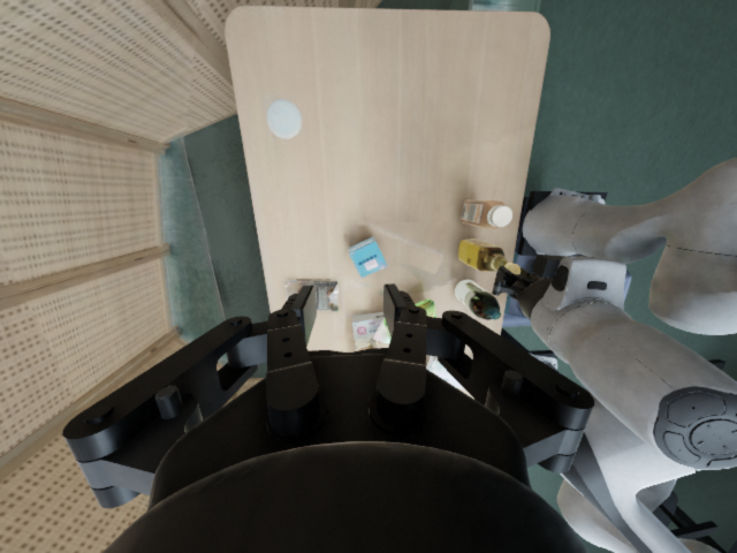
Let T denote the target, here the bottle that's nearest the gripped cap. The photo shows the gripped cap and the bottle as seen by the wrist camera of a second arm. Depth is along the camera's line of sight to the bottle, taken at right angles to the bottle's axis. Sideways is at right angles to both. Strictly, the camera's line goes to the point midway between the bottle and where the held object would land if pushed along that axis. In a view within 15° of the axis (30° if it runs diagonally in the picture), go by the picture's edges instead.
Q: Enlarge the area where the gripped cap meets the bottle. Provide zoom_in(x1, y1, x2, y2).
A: zoom_in(440, 190, 560, 310)
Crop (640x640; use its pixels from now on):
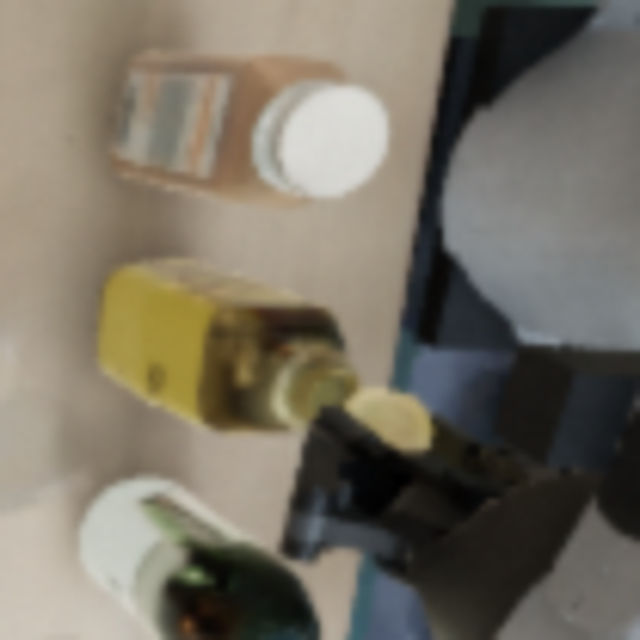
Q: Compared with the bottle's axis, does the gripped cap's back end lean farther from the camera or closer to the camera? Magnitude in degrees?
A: Unclear from this view: probably between 19.0° closer and 11.0° farther. I'd look again from closer, or from another side.
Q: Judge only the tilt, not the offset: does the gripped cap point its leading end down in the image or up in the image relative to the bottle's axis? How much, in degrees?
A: Hard to tell from this view: somewhere between 1.0° up and 30.0° down. I'd look again from closer, or from another side.
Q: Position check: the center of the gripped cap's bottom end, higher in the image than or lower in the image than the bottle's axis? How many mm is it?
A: Unclear from this view: probably between 3.0 mm higher and 8.0 mm lower. A closer look or another angle would help.
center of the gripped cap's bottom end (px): [374, 427]
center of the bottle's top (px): [335, 400]
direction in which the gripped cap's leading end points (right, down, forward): [0.06, -0.10, 0.99]
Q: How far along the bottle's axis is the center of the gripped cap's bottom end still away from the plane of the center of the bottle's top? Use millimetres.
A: Unclear from this far: probably 0 to 56 mm. A closer look would settle it.
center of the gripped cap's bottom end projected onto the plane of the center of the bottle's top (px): [333, 407]
